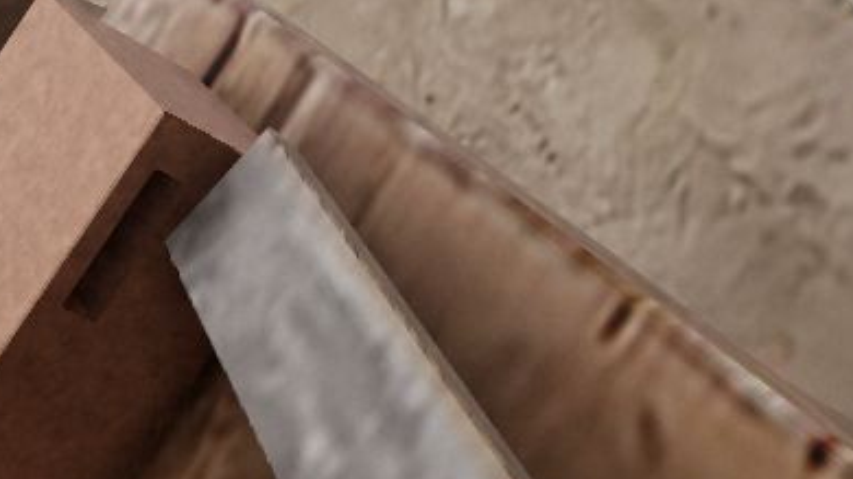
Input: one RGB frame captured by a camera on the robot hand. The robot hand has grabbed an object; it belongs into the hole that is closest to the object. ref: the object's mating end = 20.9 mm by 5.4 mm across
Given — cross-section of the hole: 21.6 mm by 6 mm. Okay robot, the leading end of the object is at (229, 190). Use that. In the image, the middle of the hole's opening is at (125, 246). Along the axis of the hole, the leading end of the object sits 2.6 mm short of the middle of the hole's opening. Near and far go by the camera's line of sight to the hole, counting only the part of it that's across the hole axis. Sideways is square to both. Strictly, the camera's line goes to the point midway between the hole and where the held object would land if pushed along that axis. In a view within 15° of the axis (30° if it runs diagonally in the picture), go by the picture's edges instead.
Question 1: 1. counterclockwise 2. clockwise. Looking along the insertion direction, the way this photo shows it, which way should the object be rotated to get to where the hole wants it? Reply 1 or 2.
1

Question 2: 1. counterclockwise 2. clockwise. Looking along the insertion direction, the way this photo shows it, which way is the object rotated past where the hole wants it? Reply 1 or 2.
2

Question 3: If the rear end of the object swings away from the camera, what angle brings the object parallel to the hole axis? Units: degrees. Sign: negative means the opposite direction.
6.1

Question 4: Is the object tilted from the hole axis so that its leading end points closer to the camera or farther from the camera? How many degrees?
farther, 6.1°

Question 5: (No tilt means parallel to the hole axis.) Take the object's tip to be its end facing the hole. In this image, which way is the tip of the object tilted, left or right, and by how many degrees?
Right, 8.2 degrees

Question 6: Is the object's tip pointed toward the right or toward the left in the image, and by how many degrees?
Toward the right, 8.2°
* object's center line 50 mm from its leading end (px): (356, 411)
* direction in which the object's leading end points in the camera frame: [-0.29, -0.43, 0.85]
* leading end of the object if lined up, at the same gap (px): (133, 255)
